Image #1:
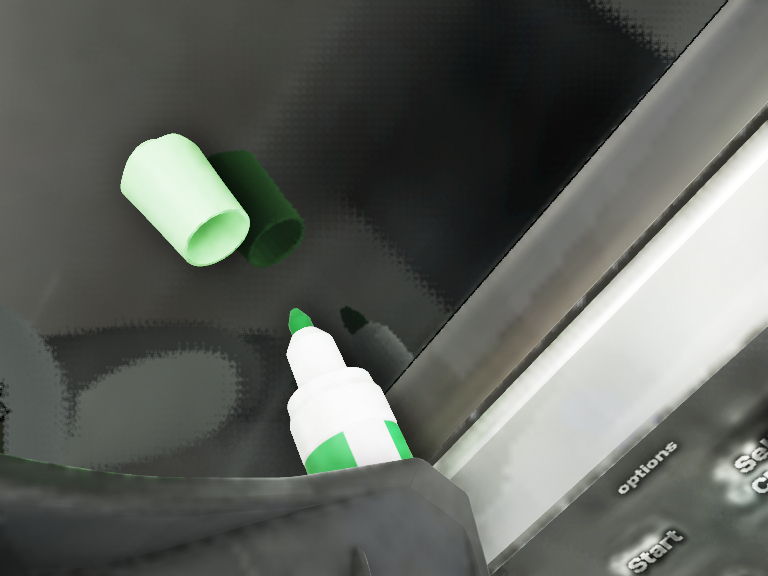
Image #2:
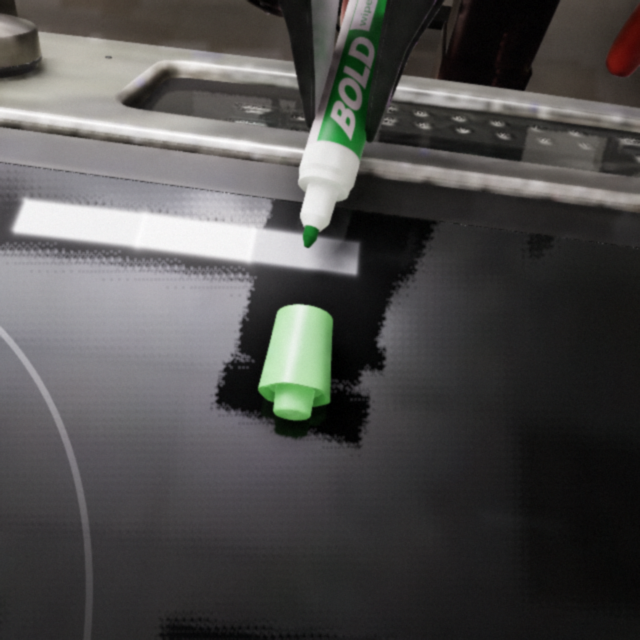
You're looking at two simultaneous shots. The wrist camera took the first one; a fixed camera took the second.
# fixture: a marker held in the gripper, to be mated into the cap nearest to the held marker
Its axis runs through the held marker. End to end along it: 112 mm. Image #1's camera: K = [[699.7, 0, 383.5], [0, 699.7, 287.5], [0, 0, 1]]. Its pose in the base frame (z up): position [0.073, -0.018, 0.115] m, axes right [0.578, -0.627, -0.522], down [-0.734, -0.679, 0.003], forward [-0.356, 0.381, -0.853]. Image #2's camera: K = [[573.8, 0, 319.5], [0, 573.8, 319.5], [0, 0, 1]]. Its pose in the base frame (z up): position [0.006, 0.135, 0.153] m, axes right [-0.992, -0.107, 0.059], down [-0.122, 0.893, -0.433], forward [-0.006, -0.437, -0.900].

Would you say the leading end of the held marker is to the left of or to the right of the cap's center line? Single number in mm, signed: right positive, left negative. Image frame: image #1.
2.5

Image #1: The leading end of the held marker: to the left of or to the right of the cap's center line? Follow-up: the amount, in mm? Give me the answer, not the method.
right, 2.5 mm

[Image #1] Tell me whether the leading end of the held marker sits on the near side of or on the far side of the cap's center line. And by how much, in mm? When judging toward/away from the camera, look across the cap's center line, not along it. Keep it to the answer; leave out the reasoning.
near side, 0.1 mm

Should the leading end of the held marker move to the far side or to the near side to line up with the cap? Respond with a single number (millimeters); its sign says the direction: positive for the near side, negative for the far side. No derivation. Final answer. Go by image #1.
-0.1

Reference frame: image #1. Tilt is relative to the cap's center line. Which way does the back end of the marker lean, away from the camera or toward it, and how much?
Toward the camera, 8 degrees.

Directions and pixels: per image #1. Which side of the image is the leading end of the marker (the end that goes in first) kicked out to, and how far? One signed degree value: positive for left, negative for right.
-14°

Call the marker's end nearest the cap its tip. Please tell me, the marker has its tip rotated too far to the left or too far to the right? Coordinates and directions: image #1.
Too far to the right.

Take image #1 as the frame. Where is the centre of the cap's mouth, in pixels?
(217, 238)

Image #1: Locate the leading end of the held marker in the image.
(294, 310)

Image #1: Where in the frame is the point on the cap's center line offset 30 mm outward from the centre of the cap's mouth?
(303, 341)

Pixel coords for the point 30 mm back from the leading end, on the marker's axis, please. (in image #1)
(351, 445)

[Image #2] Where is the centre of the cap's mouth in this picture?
(304, 317)

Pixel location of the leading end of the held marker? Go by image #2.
(306, 247)

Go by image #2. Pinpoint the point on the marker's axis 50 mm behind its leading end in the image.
(348, 101)

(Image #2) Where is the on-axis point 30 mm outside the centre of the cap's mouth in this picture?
(316, 228)

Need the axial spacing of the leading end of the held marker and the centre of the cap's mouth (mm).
23.8 mm

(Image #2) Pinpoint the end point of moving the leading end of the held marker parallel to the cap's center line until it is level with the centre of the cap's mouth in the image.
(296, 318)

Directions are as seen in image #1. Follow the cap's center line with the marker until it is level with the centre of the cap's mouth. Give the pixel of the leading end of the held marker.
(227, 230)

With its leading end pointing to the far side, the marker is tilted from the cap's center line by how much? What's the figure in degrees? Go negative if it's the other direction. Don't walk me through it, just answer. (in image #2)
15

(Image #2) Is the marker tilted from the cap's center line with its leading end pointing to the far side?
yes
